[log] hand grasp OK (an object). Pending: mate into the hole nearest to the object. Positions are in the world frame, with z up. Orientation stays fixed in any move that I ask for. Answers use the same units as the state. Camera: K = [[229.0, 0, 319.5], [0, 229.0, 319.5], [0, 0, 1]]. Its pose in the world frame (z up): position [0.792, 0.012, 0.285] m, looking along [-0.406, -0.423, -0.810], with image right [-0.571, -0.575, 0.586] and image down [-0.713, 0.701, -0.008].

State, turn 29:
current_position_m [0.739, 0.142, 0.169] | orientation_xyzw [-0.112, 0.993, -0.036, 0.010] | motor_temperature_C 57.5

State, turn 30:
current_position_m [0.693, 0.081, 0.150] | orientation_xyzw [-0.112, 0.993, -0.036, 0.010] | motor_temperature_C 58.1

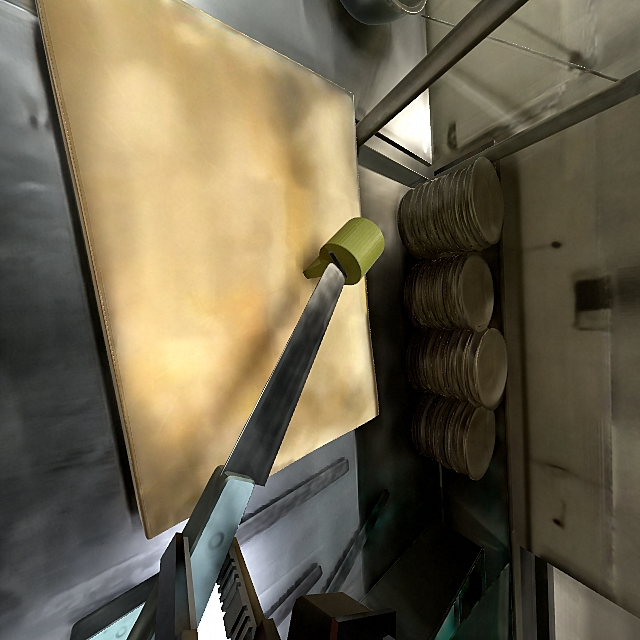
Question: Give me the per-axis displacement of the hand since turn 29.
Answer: [-0.046, -0.061, -0.019]
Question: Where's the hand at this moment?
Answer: [0.693, 0.081, 0.150]
